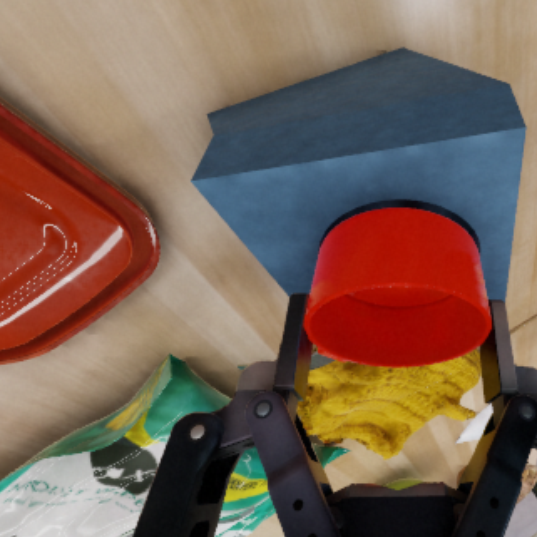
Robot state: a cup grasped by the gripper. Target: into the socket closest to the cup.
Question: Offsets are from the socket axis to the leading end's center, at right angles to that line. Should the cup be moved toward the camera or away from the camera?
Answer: away from the camera
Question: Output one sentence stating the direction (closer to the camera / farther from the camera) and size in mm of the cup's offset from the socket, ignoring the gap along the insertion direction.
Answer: The cup is 4.1 mm closer to the camera.
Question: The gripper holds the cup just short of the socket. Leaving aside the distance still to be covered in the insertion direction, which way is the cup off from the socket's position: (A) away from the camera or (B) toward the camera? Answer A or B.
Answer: B
